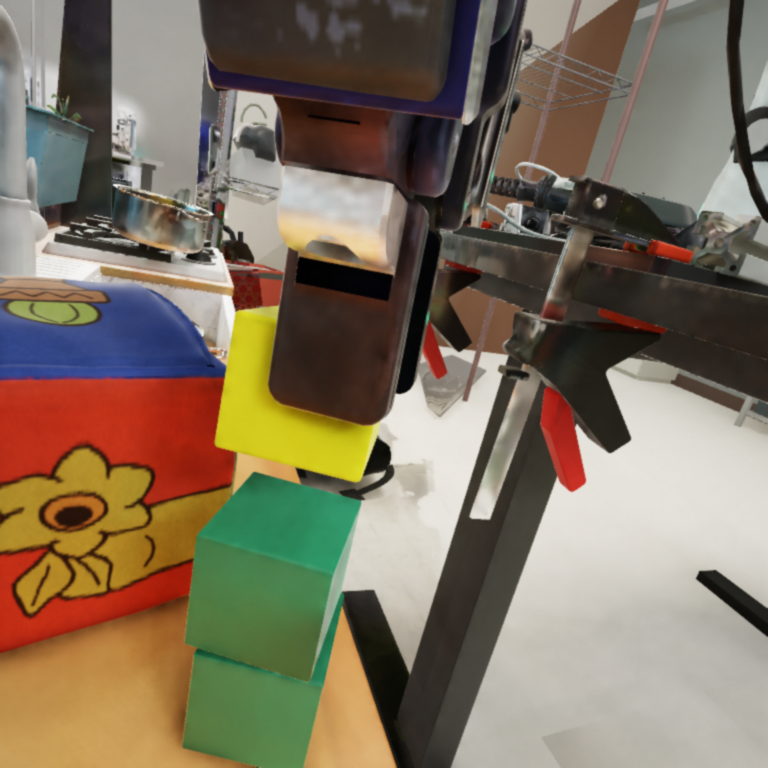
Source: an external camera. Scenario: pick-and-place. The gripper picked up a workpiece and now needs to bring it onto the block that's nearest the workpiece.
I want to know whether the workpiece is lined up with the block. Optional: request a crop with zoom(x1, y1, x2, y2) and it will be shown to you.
zoom(100, 340, 430, 670)
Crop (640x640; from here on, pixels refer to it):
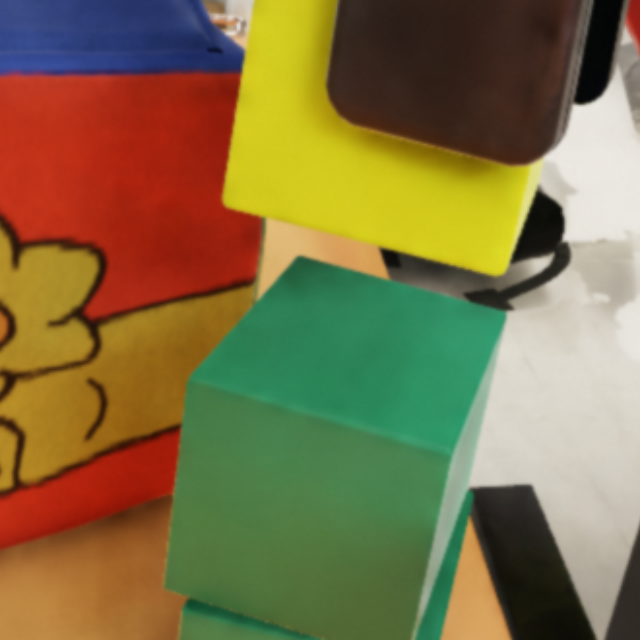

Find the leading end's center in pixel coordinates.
(397, 199)

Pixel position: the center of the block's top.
(365, 338)

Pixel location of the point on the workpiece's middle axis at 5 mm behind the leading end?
(405, 157)

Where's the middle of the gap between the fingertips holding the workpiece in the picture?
(498, 111)

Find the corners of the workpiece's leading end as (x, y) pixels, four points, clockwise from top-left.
(217, 208), (317, 135), (536, 191), (502, 282)

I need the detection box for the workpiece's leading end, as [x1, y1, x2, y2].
[217, 135, 536, 282]

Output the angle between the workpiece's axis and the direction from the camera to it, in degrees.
69°

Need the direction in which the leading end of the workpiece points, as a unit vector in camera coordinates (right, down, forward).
[-0.23, 0.95, 0.21]

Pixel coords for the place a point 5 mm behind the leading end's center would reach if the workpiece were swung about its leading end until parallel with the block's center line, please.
(404, 158)

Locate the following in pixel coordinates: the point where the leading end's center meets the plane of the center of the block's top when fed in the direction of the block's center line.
(371, 336)

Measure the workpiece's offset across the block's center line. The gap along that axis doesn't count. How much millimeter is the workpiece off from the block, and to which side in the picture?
0.7 mm to the right

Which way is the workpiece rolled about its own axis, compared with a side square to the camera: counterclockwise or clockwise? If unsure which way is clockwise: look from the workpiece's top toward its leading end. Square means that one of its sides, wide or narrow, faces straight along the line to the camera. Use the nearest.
Clockwise

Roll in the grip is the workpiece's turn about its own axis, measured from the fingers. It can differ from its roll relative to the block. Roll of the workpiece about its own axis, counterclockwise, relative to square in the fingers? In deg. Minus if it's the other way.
6

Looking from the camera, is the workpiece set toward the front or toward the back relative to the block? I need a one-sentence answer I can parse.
It is set toward the back.

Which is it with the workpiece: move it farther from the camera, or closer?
Move it closer to the camera, 0.7 mm.

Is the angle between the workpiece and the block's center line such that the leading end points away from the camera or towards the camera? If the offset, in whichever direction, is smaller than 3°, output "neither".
Towards

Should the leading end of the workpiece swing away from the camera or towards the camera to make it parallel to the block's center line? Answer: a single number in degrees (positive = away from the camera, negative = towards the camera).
5

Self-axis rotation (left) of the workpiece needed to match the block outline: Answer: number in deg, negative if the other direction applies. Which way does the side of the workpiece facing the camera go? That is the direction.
2

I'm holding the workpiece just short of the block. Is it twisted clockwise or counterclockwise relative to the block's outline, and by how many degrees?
Counterclockwise, 2 degrees.
